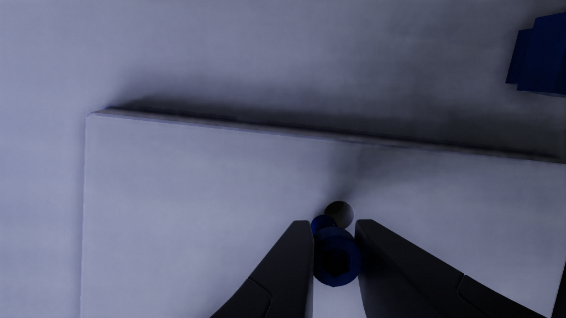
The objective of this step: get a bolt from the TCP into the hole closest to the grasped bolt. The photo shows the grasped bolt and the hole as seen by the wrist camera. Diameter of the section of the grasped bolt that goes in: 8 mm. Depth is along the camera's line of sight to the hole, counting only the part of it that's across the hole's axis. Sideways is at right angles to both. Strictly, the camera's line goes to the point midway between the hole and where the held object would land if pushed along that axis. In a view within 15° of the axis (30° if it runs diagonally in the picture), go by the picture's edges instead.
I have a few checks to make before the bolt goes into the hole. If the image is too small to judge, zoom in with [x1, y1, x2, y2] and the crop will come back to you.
[290, 170, 400, 280]
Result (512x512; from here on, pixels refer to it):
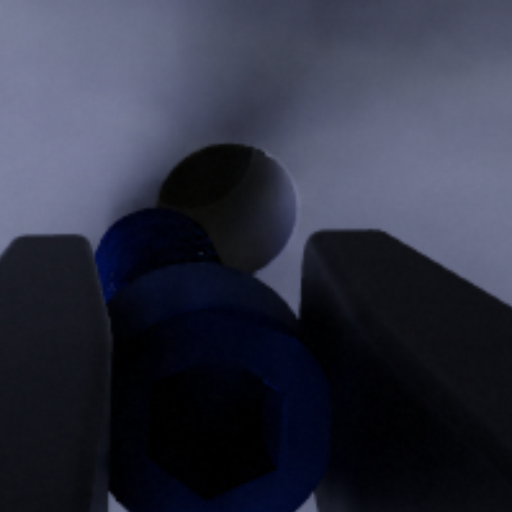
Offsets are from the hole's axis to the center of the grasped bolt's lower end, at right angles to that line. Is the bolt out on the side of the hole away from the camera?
Yes
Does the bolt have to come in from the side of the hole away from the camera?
Yes
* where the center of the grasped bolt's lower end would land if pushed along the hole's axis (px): (152,263)
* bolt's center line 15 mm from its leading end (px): (182,341)
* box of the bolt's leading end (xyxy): [90, 204, 216, 327]
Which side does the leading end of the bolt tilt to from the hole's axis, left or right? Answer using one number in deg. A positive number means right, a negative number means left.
0
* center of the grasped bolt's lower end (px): (153,266)
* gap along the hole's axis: 0.6 mm
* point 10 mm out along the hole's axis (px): (258,267)
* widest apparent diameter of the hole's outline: 140 px
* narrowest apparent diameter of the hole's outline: 131 px
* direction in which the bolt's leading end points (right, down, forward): [-0.01, -0.12, 0.99]
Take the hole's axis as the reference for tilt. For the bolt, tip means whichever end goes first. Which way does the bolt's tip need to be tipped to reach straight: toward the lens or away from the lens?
Toward the lens, by 5°.
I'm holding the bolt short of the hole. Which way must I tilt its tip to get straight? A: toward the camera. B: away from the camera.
A
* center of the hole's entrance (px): (226,212)
